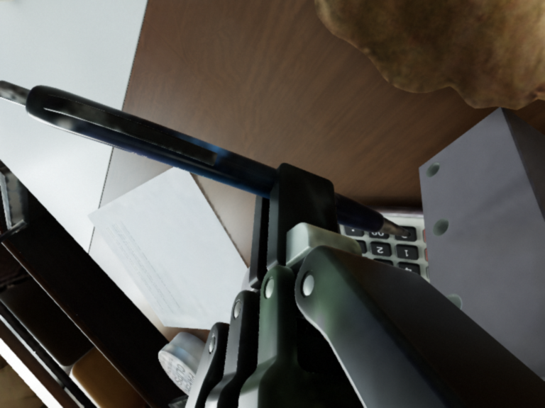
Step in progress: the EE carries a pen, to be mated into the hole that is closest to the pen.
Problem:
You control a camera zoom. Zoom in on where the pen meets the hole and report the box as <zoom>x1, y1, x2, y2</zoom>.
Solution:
<zoom>310, 170, 460, 320</zoom>
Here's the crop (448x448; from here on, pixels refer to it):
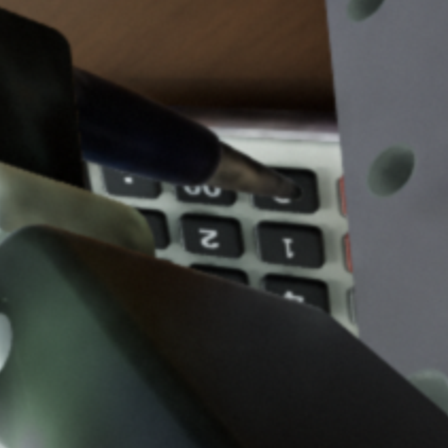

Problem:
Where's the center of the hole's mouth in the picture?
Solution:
(390, 170)

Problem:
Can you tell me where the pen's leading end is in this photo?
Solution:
(300, 194)

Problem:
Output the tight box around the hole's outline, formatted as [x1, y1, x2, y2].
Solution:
[368, 145, 414, 196]

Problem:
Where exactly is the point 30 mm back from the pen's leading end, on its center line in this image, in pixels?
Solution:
(123, 130)

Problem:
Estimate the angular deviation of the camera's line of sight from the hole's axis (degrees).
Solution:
52°

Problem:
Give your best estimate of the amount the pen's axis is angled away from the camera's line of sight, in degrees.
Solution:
47°

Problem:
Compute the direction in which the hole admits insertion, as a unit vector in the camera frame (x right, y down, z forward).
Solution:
[0.87, 0.44, 0.24]

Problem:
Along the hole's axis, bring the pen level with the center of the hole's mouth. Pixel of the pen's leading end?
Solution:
(354, 223)

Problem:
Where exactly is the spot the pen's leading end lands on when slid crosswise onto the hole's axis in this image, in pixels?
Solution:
(336, 140)

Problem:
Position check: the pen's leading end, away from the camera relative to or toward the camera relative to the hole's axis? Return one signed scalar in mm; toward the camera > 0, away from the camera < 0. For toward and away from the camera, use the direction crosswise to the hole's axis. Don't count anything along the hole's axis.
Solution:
0

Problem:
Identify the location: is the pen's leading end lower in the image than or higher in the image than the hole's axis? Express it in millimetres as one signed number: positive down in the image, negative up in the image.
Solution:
9

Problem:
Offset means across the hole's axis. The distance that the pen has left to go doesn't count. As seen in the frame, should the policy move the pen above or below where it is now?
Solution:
Above

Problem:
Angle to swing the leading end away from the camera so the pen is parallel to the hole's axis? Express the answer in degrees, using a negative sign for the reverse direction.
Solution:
-9

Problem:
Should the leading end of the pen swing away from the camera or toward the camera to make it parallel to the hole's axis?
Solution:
Toward

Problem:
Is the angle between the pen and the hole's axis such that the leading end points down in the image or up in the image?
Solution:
Up

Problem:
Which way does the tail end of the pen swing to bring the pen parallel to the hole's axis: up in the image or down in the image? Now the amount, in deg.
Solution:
Up, 6°
